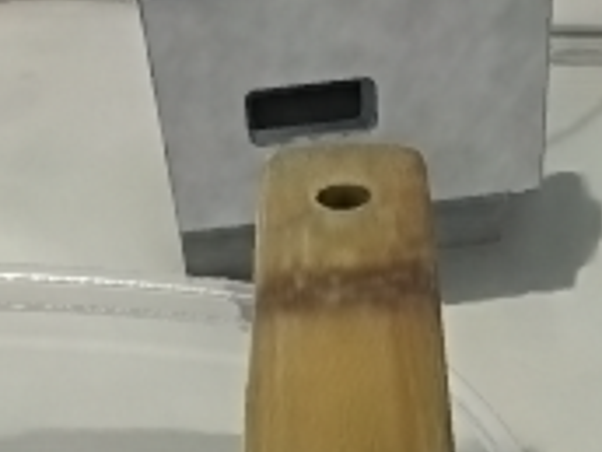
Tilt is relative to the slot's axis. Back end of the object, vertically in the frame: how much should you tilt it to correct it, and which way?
12°, up

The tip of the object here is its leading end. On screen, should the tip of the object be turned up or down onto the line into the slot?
down

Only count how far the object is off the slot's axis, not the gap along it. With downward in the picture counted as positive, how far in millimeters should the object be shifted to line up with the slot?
+2.1 mm

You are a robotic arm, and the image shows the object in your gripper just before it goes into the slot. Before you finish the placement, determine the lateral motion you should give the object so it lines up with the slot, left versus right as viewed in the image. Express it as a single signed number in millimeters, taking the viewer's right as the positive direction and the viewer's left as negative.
+3.7 mm

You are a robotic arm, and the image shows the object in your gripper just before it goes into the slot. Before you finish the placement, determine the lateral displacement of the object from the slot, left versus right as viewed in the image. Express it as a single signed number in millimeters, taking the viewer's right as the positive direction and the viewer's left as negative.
-3.7 mm

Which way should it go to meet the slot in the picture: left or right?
Right

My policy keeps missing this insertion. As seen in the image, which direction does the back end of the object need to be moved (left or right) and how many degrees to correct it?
Right, 9 degrees

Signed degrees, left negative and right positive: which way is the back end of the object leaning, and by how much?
-9°
